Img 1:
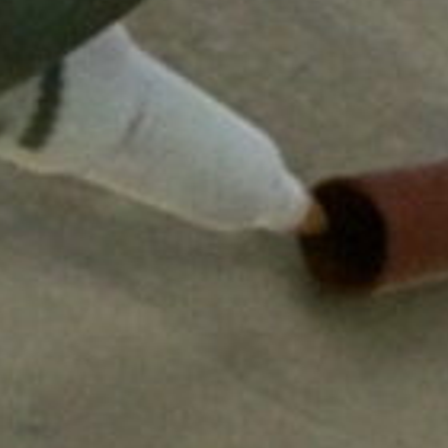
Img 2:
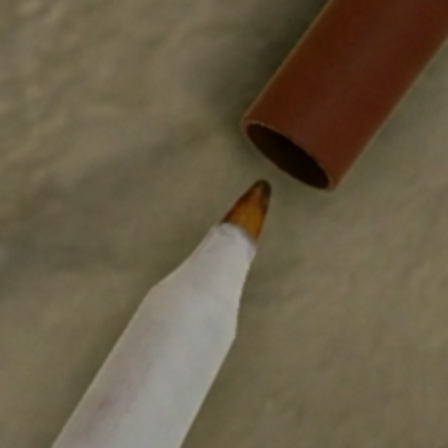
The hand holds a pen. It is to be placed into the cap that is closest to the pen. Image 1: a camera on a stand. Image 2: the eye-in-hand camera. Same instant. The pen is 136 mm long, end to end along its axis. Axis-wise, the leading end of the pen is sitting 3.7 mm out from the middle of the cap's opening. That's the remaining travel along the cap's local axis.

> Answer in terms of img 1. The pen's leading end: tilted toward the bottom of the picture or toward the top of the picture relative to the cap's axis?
down
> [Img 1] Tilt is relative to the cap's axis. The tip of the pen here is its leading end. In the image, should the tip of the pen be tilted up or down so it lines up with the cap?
up
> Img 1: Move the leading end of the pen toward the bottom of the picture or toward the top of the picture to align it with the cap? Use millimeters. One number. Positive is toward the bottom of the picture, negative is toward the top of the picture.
2
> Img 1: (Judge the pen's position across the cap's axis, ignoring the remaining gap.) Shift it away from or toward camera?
Away
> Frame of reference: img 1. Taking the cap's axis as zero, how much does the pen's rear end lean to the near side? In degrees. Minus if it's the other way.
19
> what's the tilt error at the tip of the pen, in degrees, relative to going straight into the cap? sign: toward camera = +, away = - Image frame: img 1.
-19°
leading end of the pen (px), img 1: (320, 224)
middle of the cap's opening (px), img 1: (343, 238)
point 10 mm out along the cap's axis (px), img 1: (266, 253)
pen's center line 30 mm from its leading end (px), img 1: (124, 121)
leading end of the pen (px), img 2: (265, 182)
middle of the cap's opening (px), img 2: (287, 156)
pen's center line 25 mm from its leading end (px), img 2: (140, 405)
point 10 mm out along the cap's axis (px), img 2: (223, 242)
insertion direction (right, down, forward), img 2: [0.57, -0.75, 0.34]
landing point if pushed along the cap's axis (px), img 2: (289, 150)
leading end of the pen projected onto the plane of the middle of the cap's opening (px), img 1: (347, 219)
